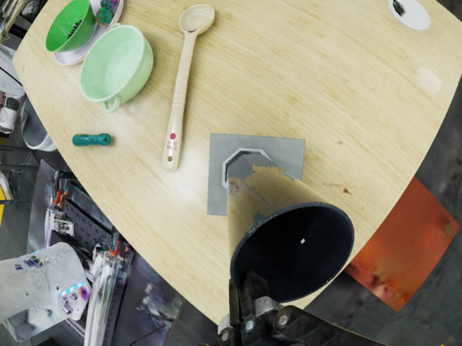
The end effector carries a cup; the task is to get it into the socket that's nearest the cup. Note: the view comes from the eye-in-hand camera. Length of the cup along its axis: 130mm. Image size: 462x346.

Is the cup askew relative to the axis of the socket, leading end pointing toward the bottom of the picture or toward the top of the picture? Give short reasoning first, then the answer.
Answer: Leading end at [250, 177]
50 mm back along its center line: [263, 199]
If it were straight, that would be at [255, 188]
The difference has a component of 11.7 px toward the bottom of the picture
At about 1.15 px/mm, that's 11.7 / 1.15 = 10.2 mm
Its tail end leans asin(10.2 / 50) = 12° that way, so its leading end points toward the top of the picture
So: up
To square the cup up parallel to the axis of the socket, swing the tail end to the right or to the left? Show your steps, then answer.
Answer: Leading end at [250, 177]
50 mm back along its center line: [263, 199]
If it were straight, that would be at [255, 188]
The difference has a component of 8.4 px to the right
At about 1.18 px/mm, that's 8.4 / 1.18 = 7.1 mm
Its tail end leans asin(7.1 / 50) = 8° that way, so its leading end points to the left
So: left
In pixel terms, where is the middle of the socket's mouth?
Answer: [249, 175]
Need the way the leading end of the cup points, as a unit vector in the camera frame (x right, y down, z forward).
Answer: [-0.14, -0.36, 0.92]
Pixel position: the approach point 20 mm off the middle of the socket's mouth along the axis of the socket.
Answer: [250, 178]
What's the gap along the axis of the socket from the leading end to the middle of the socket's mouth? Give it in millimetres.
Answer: Can't tell exactly from nearly end-on: about 6 to 32 mm. A side view would help.
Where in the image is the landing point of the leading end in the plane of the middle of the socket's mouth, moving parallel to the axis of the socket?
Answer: [249, 174]
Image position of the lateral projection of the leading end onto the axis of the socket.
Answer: [250, 177]
